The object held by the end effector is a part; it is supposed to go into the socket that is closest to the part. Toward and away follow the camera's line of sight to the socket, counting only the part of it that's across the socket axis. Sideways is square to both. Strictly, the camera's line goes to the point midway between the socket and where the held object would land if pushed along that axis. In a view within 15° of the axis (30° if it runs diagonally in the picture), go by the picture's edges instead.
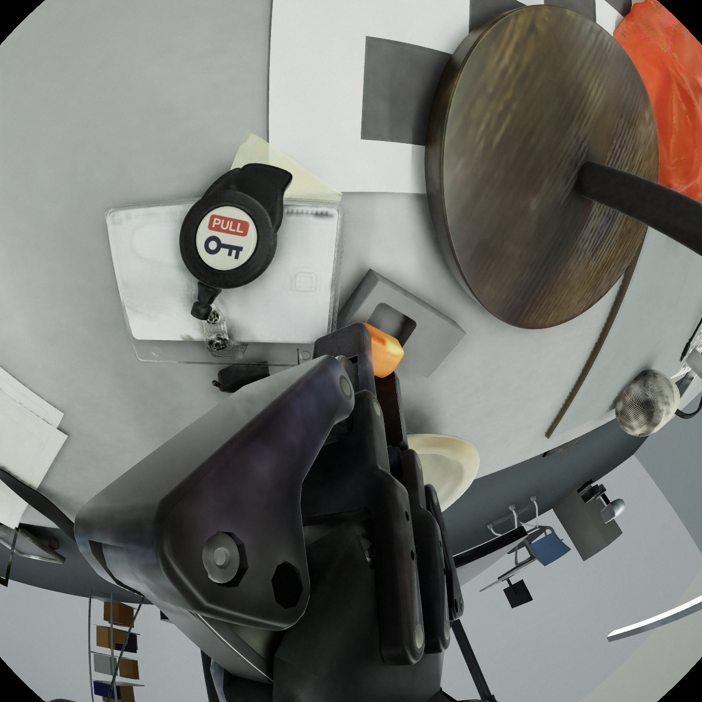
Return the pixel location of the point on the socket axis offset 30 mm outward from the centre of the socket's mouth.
[418, 374]

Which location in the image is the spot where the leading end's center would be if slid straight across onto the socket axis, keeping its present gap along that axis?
[390, 329]

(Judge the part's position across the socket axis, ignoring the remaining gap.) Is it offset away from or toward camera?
Away

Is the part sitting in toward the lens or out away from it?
out

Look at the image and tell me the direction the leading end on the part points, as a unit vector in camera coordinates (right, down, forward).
[-0.25, -0.59, 0.77]

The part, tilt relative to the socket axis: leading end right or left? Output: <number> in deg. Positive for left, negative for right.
0.0

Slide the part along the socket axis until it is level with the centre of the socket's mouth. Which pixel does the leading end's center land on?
[370, 342]

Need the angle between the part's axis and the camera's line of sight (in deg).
40.0°

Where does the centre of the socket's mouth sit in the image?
[389, 328]

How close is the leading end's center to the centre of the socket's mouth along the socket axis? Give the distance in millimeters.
0.7 mm

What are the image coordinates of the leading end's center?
[371, 343]
